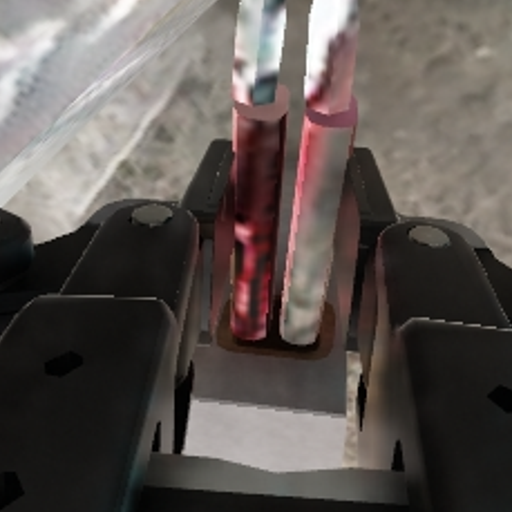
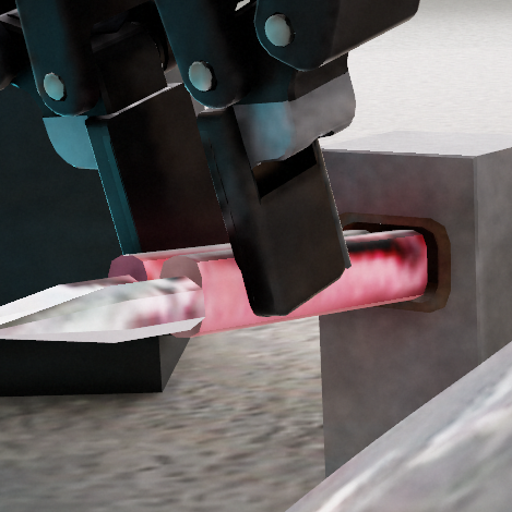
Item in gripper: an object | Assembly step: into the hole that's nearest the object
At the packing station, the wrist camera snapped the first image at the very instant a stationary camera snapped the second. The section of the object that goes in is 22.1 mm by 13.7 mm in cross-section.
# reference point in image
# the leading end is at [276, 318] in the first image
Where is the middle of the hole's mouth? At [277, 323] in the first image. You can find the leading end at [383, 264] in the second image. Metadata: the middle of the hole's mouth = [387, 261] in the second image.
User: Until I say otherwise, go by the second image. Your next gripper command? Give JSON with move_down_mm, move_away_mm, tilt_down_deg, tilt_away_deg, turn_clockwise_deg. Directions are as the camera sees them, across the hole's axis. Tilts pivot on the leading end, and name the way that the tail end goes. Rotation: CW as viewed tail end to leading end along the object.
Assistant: {"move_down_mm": -0.1, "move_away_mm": 0.2, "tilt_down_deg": 6, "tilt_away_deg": -2, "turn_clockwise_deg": 4}
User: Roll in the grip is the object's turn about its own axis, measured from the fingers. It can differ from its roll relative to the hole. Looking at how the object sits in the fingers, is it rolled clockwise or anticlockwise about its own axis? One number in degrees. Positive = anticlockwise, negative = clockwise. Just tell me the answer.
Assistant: +0.3
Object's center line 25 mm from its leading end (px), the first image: [283, 247]
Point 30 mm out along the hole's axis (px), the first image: [278, 230]
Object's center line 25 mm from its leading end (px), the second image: [301, 275]
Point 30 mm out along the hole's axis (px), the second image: [298, 290]
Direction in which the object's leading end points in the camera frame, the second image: [0.64, -0.09, 0.76]
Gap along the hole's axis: 1.9 mm
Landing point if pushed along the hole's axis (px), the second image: [389, 262]
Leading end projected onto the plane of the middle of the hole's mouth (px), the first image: [276, 323]
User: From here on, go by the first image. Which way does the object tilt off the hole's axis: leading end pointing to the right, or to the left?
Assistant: Left
